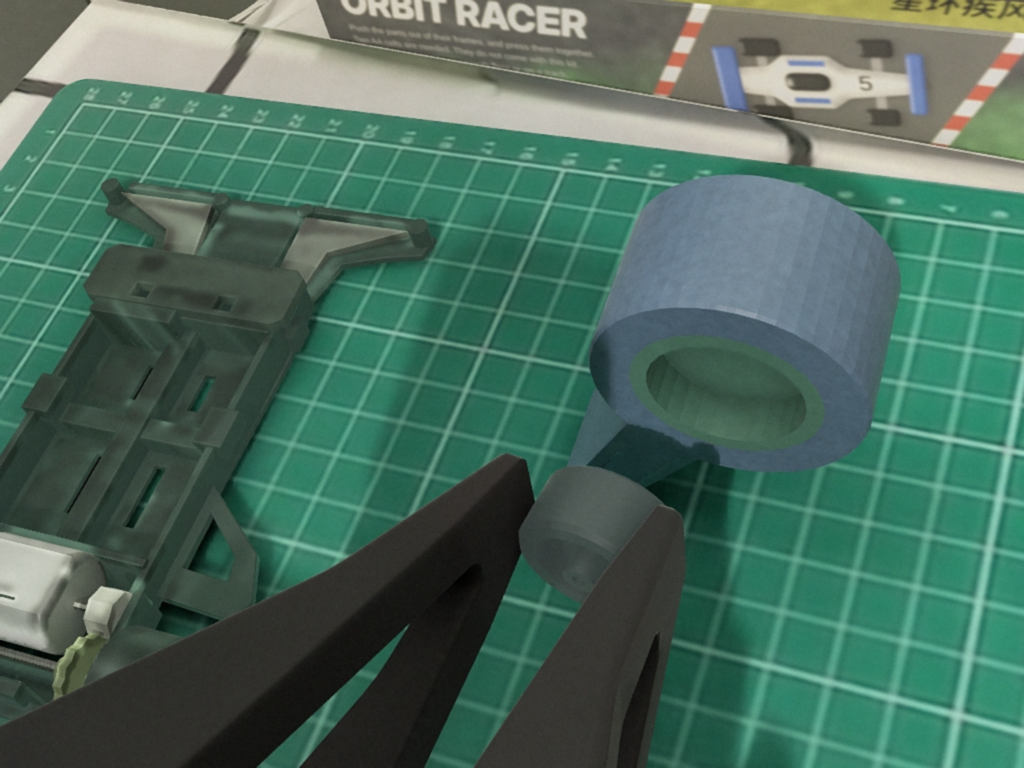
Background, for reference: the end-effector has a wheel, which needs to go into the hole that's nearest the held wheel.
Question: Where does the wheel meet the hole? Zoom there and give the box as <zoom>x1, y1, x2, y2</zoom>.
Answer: <zoom>450, 268, 950, 768</zoom>
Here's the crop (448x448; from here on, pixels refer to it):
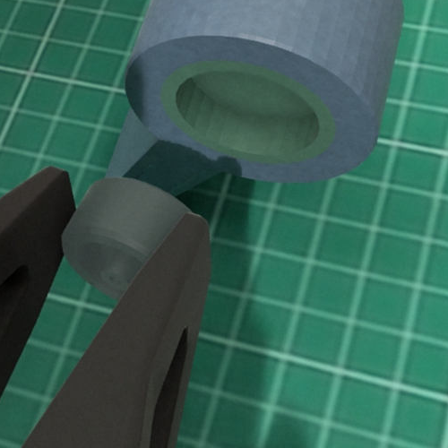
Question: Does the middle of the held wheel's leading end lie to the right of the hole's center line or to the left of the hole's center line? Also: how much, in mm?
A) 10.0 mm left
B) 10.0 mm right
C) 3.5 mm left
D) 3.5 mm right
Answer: A
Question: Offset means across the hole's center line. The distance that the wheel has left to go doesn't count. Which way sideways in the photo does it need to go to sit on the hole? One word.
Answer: right
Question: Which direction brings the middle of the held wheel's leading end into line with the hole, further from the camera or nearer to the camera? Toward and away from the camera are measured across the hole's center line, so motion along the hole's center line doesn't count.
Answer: nearer
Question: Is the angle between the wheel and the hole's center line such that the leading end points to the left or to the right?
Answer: right
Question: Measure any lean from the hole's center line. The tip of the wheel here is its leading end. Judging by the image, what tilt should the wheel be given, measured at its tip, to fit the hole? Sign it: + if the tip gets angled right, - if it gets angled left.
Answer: -9°
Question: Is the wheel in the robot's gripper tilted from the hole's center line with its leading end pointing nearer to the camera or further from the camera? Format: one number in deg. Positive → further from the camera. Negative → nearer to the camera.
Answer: +3
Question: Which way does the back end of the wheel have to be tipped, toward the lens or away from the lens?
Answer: Away from the lens
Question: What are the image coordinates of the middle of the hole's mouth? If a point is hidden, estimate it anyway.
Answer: (246, 114)
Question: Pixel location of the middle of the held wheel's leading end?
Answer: (149, 217)
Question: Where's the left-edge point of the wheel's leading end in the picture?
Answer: (89, 188)
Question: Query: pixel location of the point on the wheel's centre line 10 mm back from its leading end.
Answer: (121, 267)
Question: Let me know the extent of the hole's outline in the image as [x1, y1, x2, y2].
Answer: [175, 70, 318, 155]
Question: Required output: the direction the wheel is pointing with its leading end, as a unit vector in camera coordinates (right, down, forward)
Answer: [0.46, -0.73, 0.51]
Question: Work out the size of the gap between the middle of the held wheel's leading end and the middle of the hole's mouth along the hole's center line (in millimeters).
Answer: 21.1 mm
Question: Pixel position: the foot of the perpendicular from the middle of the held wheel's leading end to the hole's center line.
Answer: (213, 225)
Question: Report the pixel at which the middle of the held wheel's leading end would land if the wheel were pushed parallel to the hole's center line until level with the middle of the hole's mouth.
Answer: (184, 109)
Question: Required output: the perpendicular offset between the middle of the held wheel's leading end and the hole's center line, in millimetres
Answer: 10.8 mm
